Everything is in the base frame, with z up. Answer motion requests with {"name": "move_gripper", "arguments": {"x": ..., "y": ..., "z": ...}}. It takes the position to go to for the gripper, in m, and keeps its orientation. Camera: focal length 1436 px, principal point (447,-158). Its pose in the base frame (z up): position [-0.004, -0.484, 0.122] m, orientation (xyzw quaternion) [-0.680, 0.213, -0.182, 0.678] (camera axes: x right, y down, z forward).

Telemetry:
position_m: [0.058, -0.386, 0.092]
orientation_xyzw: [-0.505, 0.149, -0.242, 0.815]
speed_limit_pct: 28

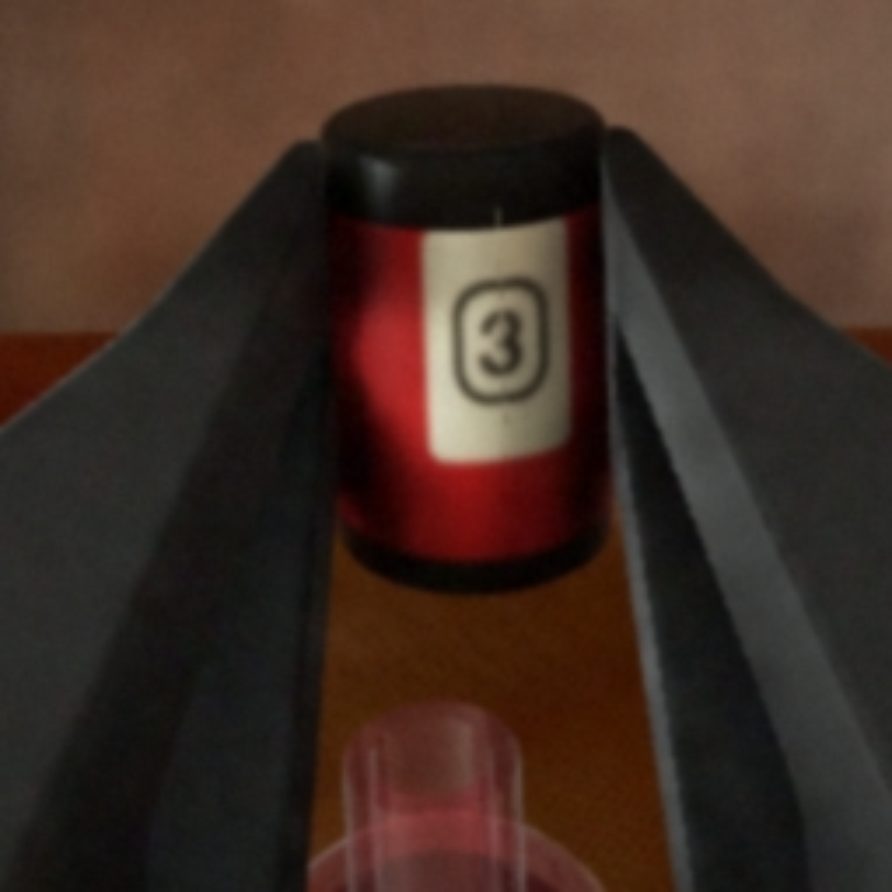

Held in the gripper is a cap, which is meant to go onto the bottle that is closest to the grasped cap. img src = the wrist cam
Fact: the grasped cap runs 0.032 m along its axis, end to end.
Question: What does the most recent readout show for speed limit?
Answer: 28%
